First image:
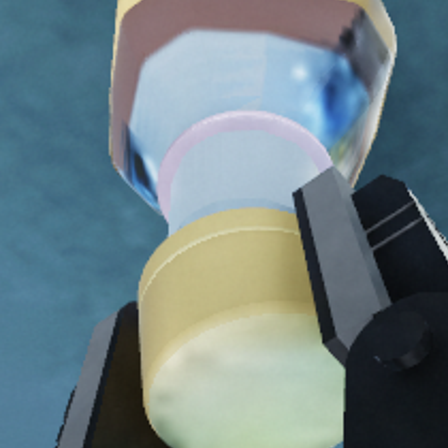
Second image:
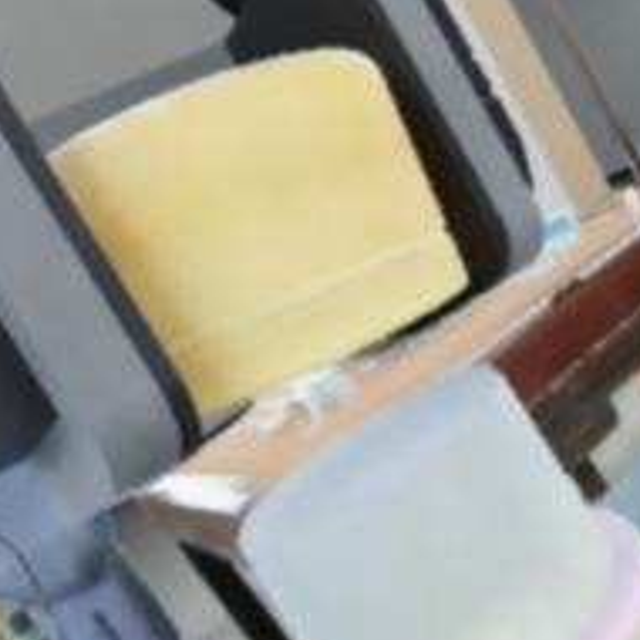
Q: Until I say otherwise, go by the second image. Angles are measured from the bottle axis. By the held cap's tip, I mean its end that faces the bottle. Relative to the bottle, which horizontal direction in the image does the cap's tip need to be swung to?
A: Right

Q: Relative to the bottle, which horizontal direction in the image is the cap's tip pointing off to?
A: Left

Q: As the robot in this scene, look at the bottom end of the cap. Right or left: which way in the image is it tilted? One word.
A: left

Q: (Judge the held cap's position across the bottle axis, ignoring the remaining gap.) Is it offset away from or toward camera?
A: Away

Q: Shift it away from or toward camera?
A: Toward

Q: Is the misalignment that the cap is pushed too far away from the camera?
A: Yes
